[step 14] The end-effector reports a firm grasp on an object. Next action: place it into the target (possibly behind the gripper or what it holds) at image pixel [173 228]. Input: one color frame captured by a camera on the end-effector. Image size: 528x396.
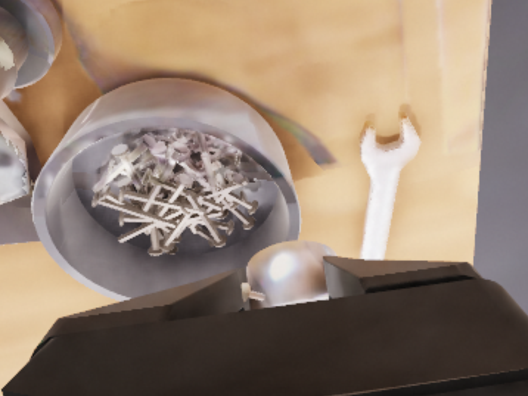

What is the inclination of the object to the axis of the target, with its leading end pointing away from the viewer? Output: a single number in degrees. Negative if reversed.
-12

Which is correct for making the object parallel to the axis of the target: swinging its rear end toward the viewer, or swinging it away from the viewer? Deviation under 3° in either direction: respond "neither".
toward

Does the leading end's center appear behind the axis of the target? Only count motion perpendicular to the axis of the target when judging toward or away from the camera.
yes

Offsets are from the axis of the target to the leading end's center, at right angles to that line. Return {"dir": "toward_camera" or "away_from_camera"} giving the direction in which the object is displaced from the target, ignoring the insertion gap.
{"dir": "away_from_camera"}

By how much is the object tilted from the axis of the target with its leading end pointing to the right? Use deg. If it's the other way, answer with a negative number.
-2
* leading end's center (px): [292, 266]
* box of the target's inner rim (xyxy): [46, 127, 288, 302]
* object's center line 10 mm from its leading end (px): [295, 294]
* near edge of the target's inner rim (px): [164, 127]
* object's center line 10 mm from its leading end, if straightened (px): [295, 290]
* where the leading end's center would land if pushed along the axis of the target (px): [291, 251]
